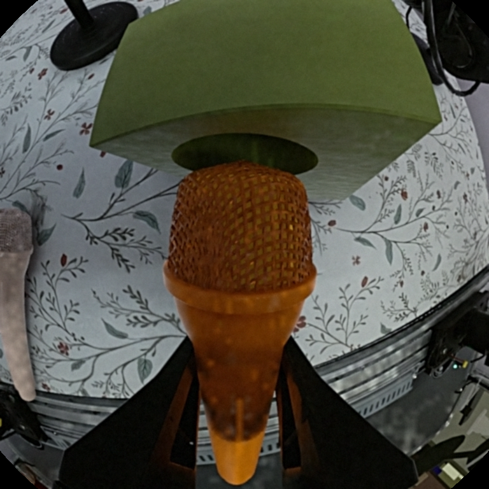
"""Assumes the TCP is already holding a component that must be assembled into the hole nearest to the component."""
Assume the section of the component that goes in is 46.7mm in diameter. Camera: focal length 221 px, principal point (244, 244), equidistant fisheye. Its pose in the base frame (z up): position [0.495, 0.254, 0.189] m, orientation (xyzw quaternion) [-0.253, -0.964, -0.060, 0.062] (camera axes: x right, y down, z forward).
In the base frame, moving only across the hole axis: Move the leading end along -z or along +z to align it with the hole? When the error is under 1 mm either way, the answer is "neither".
-z
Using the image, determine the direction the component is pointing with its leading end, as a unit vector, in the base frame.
[-0.48, -0.86, 0.16]
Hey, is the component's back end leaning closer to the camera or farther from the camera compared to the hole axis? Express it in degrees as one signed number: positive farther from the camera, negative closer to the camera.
9.2
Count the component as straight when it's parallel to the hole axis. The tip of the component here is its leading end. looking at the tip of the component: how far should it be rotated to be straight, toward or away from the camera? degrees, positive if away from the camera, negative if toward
+9.2°
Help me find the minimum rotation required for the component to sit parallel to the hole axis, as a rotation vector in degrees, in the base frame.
[8, -5, -2]
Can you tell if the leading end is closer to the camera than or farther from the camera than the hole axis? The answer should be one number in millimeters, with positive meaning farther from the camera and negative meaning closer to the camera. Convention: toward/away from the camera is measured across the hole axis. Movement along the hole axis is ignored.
-8.6
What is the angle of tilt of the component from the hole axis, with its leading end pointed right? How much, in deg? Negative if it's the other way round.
-0.6
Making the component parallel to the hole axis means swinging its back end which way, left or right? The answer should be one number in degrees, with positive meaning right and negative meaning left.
-0.6
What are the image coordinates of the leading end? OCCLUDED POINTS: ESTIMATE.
(242, 159)
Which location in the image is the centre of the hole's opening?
(244, 162)
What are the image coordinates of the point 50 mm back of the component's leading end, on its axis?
(238, 307)
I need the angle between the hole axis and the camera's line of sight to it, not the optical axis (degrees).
73.2 deg
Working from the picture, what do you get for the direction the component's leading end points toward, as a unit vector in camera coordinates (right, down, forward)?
[0.03, -0.97, -0.24]
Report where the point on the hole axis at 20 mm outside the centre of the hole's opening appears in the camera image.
(242, 219)
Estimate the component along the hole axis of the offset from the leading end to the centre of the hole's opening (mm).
1.7 mm
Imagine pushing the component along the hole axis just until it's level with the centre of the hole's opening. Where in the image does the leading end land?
(243, 154)
